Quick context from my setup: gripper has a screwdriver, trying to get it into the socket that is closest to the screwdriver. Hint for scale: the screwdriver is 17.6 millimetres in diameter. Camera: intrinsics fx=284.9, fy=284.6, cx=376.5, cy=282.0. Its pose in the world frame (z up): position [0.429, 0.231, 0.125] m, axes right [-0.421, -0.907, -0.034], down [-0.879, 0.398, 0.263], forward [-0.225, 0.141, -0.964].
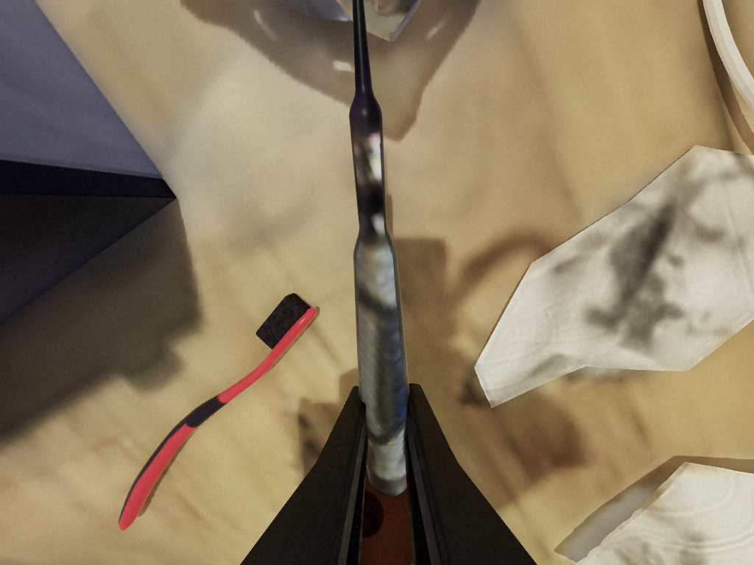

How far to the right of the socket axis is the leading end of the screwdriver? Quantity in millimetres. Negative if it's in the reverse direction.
7.4
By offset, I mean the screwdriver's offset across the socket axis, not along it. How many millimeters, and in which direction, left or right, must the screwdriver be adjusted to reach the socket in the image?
7.4 mm, left
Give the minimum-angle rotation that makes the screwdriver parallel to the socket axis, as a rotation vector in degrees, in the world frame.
[8, 11, -13]
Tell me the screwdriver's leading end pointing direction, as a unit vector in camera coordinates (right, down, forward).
[0.06, 0.88, 0.47]
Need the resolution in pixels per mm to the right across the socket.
2.4
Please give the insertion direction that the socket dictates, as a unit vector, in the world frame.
[-0.82, 0.58, 0.00]
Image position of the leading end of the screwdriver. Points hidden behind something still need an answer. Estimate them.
(389, 472)
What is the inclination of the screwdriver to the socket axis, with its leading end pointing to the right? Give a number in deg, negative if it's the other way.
10
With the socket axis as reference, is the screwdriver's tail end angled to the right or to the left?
left
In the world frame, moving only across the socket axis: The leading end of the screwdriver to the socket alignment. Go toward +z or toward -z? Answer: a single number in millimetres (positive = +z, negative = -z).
-2.2
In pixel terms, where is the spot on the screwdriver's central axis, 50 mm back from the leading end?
(383, 383)
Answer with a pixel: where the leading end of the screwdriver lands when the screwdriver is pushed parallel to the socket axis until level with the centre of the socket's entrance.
(377, 520)
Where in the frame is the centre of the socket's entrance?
(361, 511)
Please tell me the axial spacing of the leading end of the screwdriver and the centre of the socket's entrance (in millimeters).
26.1 mm
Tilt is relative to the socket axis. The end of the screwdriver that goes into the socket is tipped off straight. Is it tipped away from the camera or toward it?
away
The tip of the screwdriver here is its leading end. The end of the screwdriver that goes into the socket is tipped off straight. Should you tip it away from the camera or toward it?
toward
